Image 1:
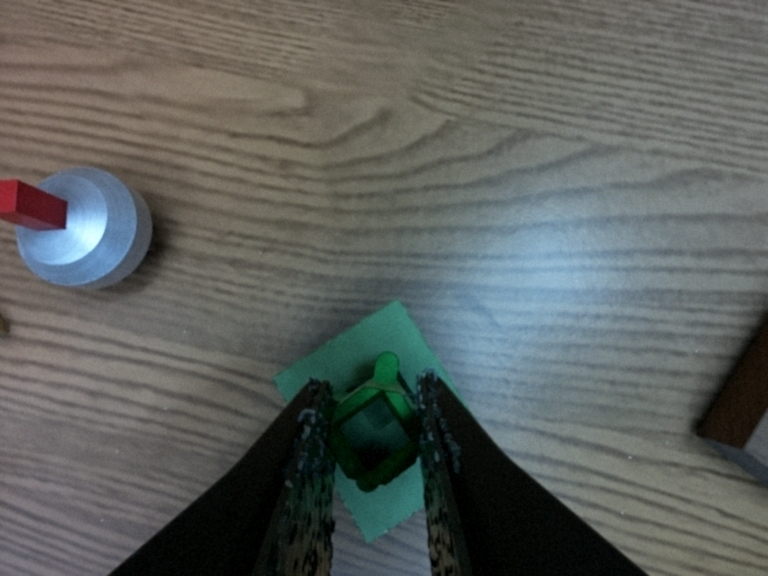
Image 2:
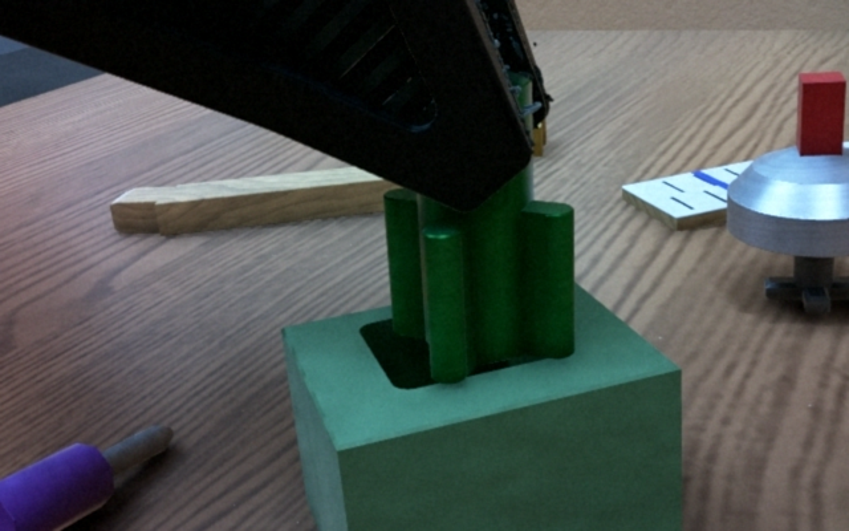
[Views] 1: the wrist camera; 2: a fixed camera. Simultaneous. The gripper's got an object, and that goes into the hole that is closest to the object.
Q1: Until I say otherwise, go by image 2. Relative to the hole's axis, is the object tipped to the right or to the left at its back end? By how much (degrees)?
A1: 2 degrees right
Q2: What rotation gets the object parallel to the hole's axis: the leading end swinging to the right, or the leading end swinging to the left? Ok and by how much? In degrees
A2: 2 degrees right
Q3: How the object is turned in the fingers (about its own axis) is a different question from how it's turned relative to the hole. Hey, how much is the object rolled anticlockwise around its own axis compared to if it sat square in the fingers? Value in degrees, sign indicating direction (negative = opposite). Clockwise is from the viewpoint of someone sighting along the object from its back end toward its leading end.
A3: +32
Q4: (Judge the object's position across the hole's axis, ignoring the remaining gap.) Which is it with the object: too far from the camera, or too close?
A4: Too close to the camera, 2.2 mm.
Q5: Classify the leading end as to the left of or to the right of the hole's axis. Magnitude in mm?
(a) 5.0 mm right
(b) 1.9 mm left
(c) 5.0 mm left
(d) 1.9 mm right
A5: a
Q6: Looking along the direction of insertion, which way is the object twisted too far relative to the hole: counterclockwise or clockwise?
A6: counterclockwise
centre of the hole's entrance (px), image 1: (378, 425)
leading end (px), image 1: (380, 407)
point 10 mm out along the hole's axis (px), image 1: (376, 432)
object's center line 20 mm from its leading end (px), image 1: (378, 416)
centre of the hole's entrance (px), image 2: (452, 340)
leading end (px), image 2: (481, 340)
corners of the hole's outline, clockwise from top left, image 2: (355, 326), (499, 295), (560, 355), (397, 393)
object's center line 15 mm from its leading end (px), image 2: (478, 261)
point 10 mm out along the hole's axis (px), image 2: (448, 288)
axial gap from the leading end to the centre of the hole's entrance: 0.6 mm
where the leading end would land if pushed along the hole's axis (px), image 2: (481, 343)
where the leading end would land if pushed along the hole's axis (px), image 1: (380, 407)
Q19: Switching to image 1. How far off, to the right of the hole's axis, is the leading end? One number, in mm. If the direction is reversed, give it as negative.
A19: +0.8
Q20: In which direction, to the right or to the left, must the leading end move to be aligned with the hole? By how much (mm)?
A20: 0.8 mm left
